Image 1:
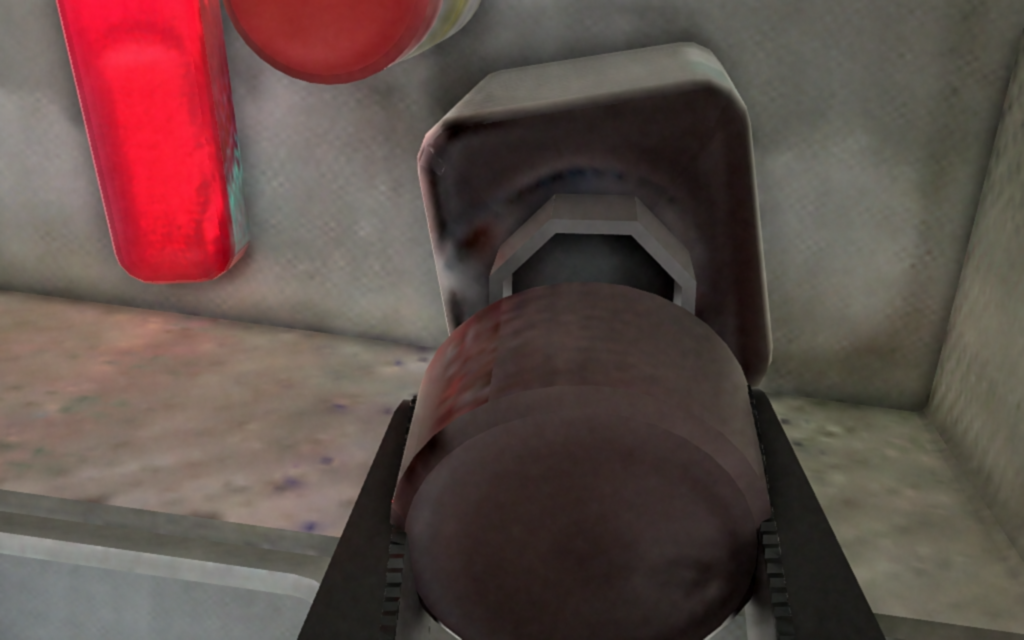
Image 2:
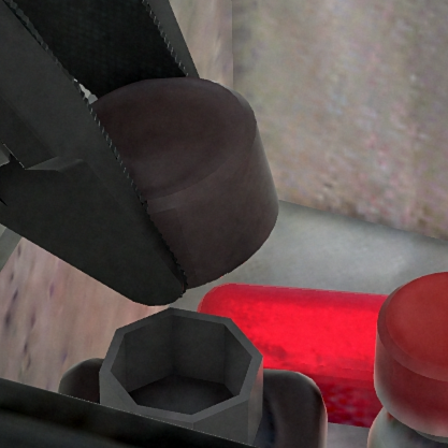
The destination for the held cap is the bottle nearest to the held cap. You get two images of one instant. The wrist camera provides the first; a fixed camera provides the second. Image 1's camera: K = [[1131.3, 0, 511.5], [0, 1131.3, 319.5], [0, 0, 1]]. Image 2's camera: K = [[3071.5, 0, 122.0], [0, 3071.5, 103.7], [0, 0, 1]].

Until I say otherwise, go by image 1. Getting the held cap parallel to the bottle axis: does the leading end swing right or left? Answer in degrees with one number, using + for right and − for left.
2

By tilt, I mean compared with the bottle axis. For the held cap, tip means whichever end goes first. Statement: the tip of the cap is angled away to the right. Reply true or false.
false

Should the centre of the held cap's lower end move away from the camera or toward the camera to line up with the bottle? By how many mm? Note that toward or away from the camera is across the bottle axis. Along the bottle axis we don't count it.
0 mm

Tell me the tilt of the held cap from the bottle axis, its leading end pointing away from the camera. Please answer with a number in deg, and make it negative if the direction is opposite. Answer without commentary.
-13
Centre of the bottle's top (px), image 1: (590, 319)
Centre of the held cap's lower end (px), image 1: (583, 422)
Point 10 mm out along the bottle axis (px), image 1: (588, 353)
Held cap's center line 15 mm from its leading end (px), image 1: (583, 552)
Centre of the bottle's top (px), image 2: (181, 363)
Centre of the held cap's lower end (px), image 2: (178, 226)
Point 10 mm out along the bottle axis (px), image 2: (181, 310)
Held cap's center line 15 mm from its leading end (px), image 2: (150, 139)
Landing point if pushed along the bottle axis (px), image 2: (179, 362)
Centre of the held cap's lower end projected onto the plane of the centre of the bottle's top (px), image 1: (588, 322)

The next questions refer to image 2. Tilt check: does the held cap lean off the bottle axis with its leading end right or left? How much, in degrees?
Right, 13°

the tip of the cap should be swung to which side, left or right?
left
